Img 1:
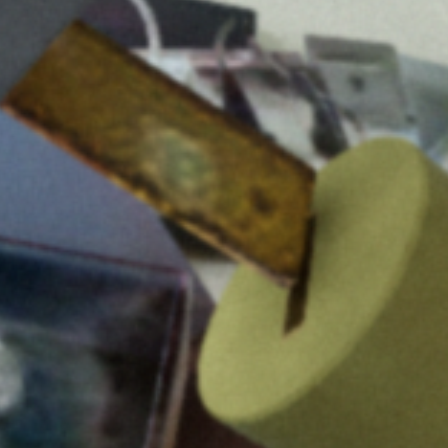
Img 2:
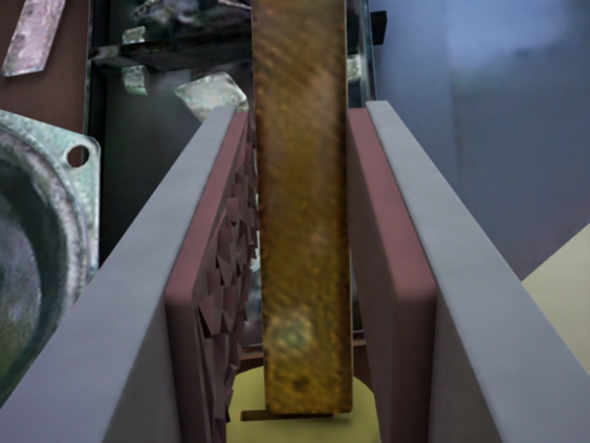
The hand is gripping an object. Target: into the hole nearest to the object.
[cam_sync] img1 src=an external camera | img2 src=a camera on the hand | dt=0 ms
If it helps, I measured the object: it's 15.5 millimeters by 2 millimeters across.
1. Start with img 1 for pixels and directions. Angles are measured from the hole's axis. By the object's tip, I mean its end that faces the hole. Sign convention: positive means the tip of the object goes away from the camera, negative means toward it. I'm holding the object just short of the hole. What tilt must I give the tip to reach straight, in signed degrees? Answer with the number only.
5
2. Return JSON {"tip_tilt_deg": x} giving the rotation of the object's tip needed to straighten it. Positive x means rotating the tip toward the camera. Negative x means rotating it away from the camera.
{"tip_tilt_deg": -5}
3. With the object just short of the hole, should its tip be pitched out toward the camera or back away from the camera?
Back away from the camera
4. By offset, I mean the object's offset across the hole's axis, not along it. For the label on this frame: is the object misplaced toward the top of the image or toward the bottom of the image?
Top
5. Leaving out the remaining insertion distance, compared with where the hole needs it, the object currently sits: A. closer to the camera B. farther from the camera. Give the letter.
B
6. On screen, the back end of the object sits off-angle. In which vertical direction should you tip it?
Up
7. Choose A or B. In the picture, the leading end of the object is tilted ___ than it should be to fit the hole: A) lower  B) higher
B
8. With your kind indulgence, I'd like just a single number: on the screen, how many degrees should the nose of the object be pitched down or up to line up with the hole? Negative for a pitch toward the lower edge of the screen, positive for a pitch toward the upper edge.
-4°
